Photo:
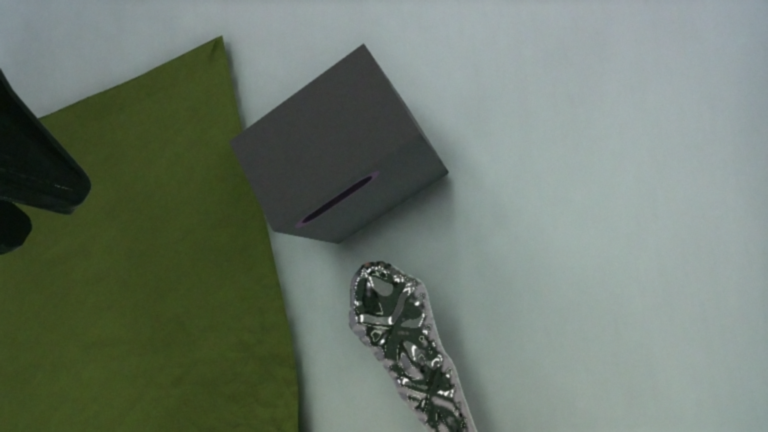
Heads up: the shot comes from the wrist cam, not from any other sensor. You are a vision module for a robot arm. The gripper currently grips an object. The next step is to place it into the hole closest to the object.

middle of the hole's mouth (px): (336, 200)
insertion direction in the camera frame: [-0.48, -0.84, 0.26]
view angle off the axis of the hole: 70°
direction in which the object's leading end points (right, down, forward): [-0.49, -0.84, 0.24]
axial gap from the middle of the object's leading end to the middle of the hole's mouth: 22.2 mm
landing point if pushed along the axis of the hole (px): (330, 203)
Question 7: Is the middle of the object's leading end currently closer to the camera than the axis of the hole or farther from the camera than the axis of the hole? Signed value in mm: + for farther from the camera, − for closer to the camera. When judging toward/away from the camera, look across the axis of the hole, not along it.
0.2
